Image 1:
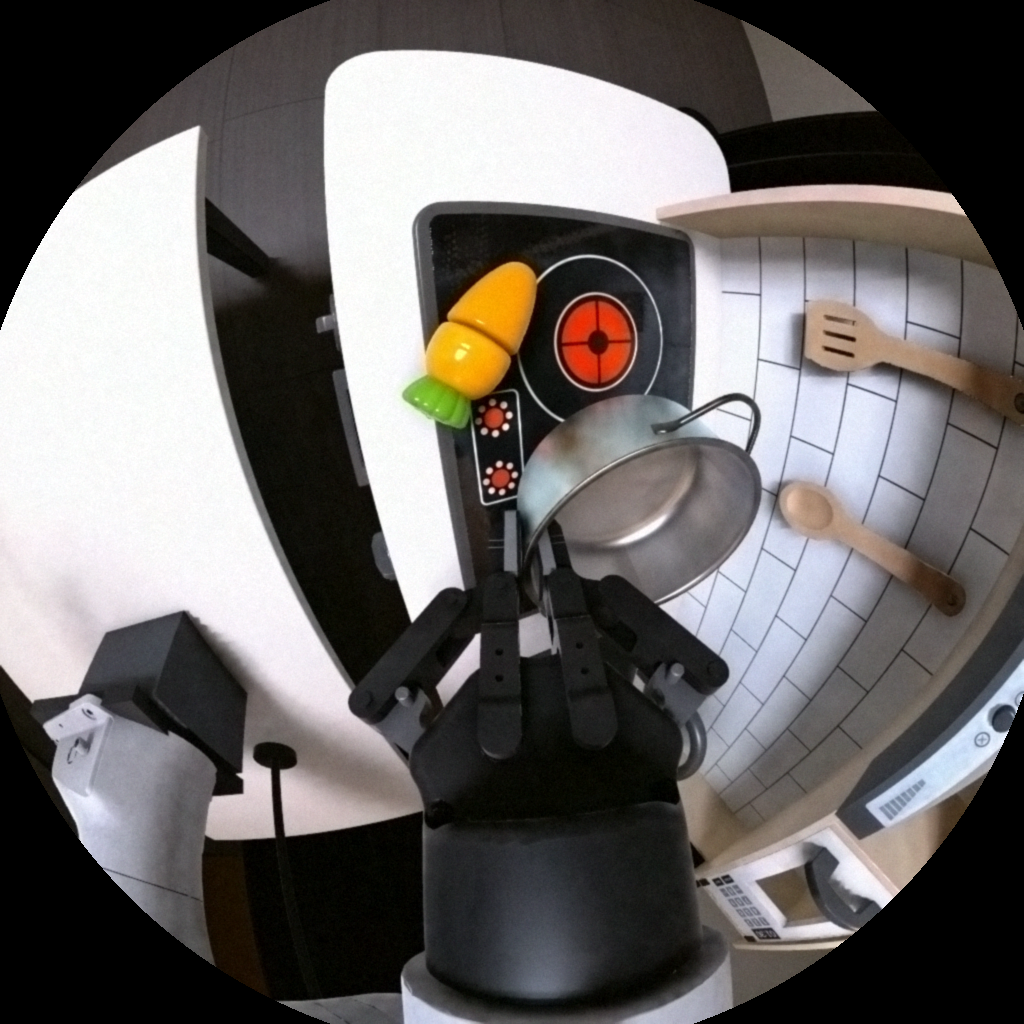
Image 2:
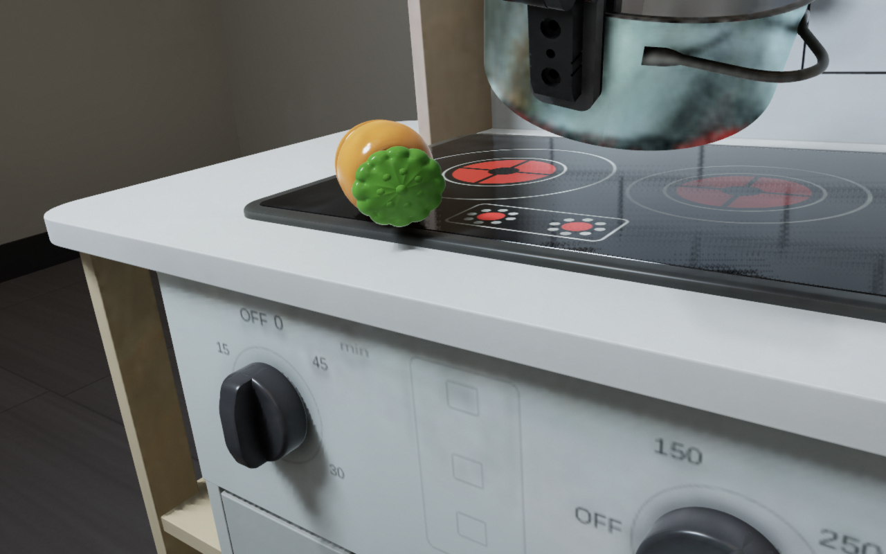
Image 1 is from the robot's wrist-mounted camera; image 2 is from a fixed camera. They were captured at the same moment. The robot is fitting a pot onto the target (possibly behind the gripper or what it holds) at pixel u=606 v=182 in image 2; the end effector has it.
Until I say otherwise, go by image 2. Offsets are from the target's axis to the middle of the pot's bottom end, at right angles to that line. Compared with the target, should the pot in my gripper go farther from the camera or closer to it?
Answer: It should go farther from the camera.

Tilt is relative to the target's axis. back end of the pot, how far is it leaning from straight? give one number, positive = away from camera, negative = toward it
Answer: -19°

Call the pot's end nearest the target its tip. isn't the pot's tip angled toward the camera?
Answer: no

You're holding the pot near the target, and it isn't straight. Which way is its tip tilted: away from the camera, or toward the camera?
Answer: away

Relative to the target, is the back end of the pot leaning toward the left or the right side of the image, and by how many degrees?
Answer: Toward the right side, 8 degrees

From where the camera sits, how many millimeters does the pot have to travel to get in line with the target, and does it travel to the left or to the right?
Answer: 5.6 mm, to the left
